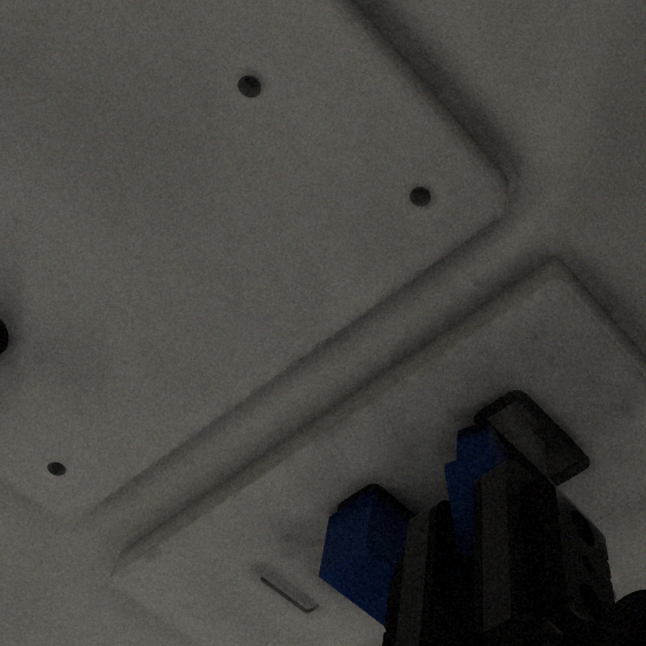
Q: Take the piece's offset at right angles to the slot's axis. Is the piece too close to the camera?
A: No.

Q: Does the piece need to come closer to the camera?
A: Yes.

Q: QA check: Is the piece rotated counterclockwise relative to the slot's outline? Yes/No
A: No

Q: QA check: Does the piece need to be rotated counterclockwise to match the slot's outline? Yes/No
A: Yes

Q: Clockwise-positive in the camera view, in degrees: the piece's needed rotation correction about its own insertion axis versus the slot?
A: -14.4°

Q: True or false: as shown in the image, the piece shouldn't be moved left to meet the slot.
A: True

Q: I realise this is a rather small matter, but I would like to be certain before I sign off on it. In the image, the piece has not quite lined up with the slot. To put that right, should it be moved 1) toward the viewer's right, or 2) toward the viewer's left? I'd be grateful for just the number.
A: 1
